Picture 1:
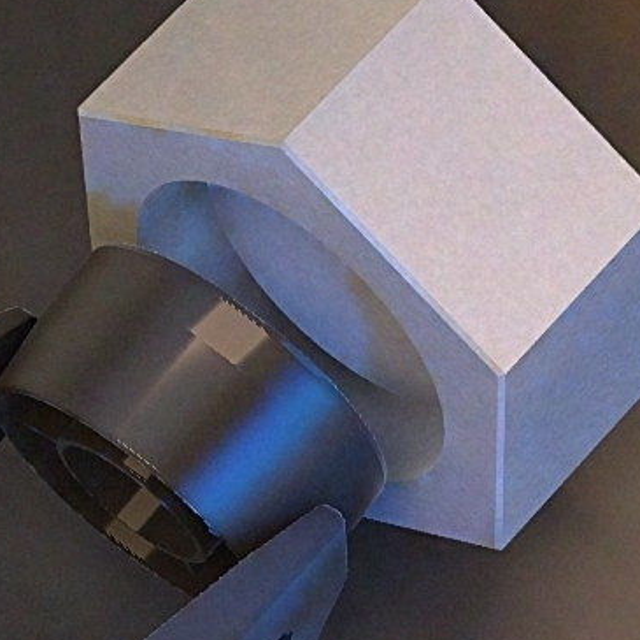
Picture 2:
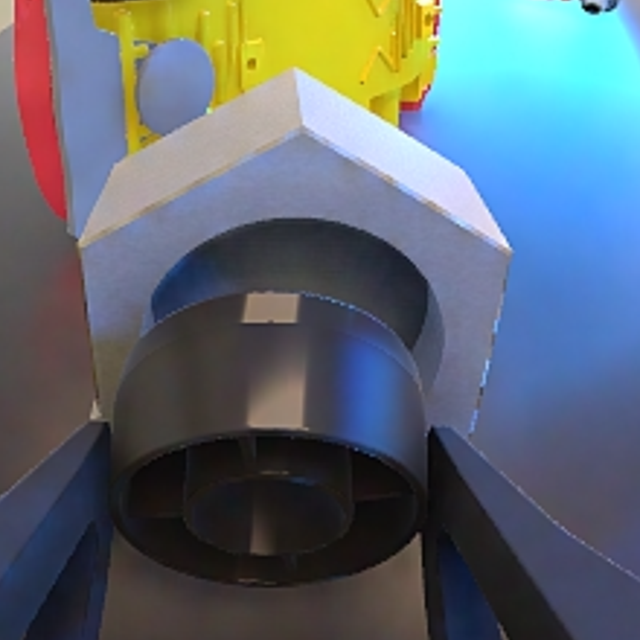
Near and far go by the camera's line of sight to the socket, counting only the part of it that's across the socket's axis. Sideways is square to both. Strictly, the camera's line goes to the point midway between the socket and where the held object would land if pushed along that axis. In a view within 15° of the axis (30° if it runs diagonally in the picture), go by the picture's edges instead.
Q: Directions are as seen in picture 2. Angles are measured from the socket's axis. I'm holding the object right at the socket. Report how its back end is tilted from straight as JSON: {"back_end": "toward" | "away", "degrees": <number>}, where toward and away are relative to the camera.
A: {"back_end": "away", "degrees": 11}

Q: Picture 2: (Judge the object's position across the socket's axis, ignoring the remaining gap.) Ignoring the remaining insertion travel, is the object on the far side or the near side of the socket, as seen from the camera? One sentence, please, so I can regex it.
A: It is on the far side.

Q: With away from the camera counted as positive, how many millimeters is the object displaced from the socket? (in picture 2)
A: 4.1 mm

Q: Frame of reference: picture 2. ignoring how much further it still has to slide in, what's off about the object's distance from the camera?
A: it's too far

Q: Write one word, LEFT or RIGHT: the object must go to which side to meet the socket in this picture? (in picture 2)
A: RIGHT

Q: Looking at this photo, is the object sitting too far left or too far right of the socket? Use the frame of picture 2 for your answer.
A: It's sitting too far left.
